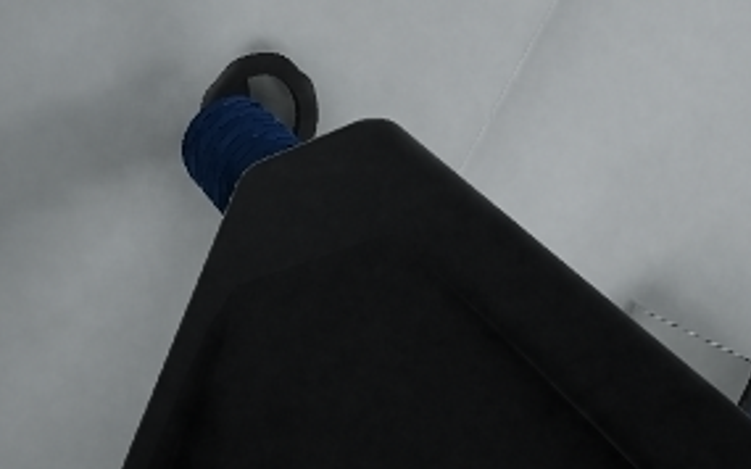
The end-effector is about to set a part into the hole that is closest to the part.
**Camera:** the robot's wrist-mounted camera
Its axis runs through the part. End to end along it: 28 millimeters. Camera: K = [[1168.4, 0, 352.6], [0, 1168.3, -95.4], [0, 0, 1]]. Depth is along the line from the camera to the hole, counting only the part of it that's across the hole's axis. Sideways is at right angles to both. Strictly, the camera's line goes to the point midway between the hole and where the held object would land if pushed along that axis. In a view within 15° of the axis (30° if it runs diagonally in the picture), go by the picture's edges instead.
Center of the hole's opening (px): (259, 122)
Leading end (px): (226, 140)
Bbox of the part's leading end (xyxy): [179, 92, 271, 187]
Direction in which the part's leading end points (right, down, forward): [-0.46, -0.18, 0.87]
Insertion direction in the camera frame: [-0.55, -0.07, 0.83]
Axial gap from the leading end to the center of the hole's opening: 7.8 mm
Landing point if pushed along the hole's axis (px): (185, 119)
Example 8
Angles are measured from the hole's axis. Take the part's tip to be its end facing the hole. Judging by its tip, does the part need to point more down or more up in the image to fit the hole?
down
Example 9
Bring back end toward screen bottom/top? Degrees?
Toward screen top, 8°
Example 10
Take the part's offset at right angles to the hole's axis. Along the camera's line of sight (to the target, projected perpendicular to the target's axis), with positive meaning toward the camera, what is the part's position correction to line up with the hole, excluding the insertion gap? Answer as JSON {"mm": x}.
{"mm": -7.2}
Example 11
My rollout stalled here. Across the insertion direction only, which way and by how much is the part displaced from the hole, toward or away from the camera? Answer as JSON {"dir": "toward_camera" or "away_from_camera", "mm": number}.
{"dir": "toward_camera", "mm": 7.2}
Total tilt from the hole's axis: 8°
